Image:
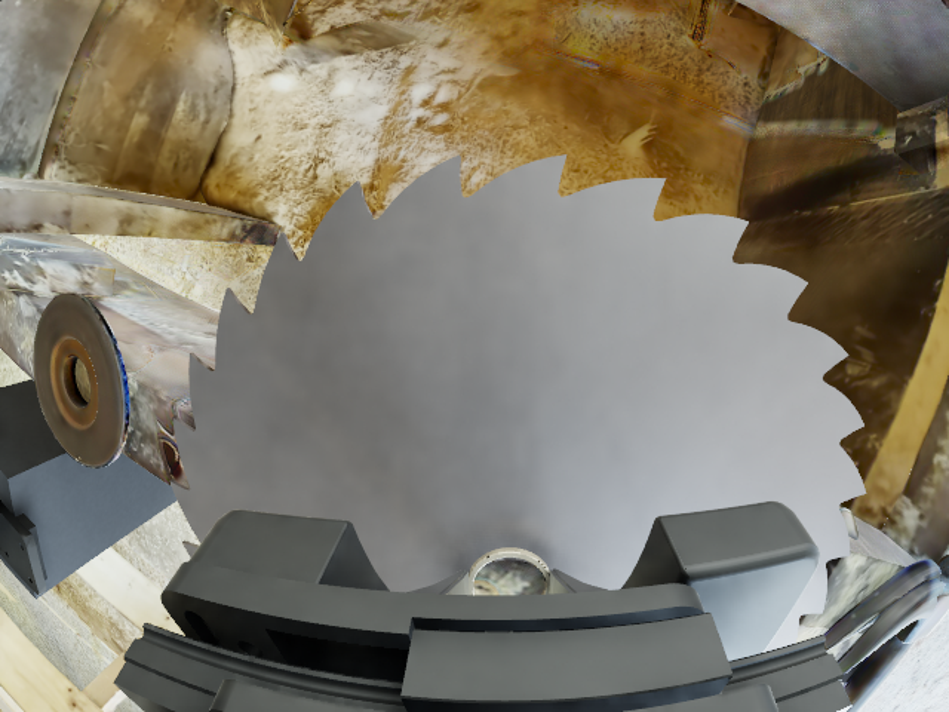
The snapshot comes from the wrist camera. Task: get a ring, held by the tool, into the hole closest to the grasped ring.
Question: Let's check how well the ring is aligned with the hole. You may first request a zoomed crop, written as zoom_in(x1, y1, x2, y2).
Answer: zoom_in(420, 480, 590, 650)
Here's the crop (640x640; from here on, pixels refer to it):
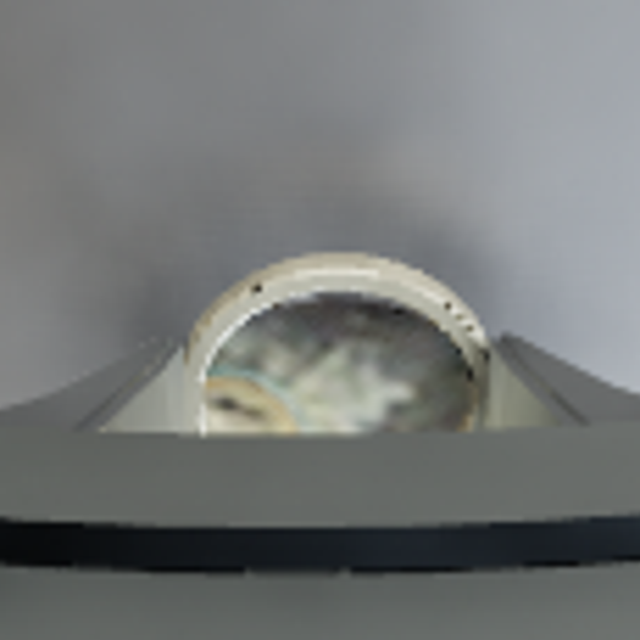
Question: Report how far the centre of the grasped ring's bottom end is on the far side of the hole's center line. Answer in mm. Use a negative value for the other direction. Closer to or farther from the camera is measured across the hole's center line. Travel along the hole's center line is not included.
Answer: -8
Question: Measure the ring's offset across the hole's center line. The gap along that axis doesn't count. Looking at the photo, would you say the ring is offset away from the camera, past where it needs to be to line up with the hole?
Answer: No
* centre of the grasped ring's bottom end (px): [336, 387]
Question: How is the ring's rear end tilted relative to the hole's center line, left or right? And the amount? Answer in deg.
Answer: 2° right
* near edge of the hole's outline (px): [347, 298]
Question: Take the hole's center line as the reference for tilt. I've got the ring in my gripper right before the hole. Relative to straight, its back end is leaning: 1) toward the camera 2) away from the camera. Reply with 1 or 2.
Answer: 1
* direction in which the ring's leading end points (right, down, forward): [0.07, -0.07, 0.99]
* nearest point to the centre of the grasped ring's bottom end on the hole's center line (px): [337, 449]
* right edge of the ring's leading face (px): [494, 390]
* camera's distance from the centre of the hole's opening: 17.8 cm
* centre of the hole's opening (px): [339, 419]
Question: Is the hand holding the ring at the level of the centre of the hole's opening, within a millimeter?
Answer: no
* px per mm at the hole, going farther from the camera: 7.4
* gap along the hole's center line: 5 mm
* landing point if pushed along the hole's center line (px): [338, 357]
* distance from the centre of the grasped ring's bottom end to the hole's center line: 8 mm
